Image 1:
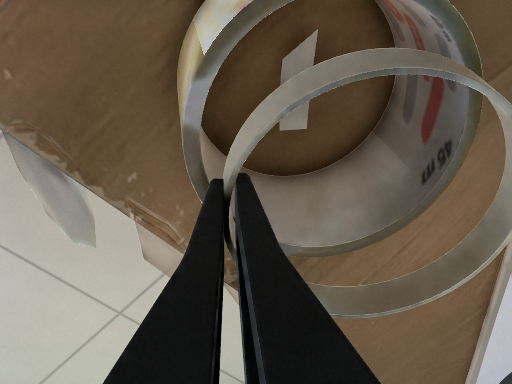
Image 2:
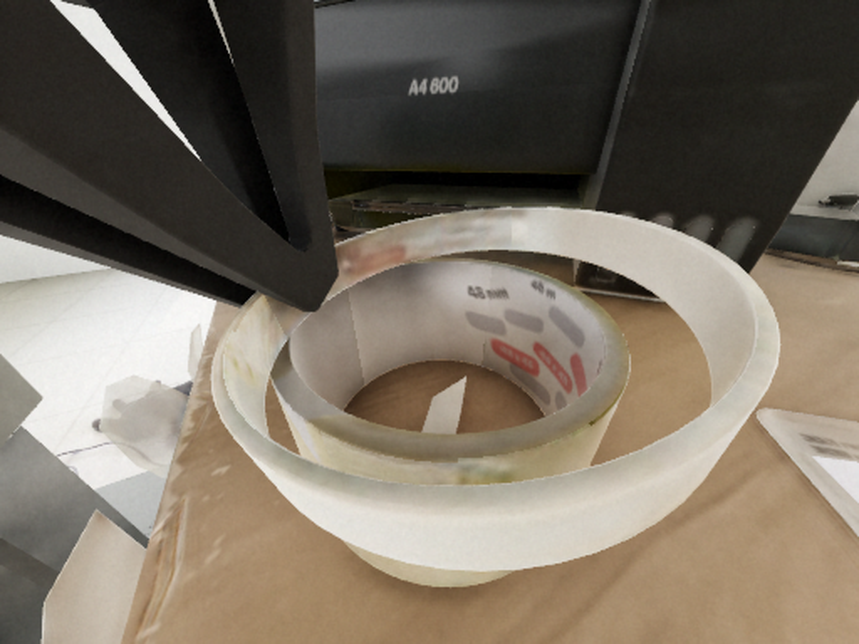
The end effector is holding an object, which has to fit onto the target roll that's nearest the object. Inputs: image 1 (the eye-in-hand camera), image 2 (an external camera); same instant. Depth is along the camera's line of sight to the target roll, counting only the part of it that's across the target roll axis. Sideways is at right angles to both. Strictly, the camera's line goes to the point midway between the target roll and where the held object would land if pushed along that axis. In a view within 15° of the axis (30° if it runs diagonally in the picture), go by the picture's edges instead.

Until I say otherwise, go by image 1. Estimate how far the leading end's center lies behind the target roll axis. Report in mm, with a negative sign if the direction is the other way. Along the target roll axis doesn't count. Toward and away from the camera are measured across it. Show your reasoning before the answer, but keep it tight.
Image 1: leading end at (365, 190), target roll at (338, 135)
Image 2: leading end at (461, 321), target roll at (443, 311)
Let g be the gap along the axis, d the offset away from image 1's camera, and s the offset to the right in image 1
s ≈ -3.4 mm
In image 1 it looks 17.8 mm out along the axis: 0.51 g + 0.86 d + 0.02 s = 17.8
In image 2 it looks -2.2 mm out along the axis: 0.87 g - 0.45 d + 0.2 s = -2.2
Solving: g = 6.9 mm, d = 16.7 mm
=> 16.7
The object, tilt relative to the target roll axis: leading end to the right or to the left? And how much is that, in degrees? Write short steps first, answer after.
Leading end at (365, 190)
10 mm back along its center line: (374, 211)
If it were straight, that would be at (379, 208)
The difference has a component of 5.3 px to the left
At about 3.66 px/mm, that's 5.3 / 3.66 = 1.4 mm
Its rear end leans asin(1.4 / 10) = 8° that way, so its leading end points to the right
=> right, 8°
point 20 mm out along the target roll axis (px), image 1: (363, 167)
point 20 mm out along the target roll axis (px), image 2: (444, 239)
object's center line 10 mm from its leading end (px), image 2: (456, 280)
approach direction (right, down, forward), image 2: [0.01, 0.85, 0.52]
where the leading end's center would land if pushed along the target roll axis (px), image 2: (460, 347)
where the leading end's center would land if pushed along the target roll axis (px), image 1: (357, 179)
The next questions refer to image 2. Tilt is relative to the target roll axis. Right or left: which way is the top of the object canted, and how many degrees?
Left, 8 degrees
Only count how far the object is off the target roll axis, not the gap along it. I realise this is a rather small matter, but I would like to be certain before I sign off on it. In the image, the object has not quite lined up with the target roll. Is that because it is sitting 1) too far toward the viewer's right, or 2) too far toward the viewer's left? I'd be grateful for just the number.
1
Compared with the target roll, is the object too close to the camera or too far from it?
Too close
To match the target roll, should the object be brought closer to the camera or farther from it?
Farther
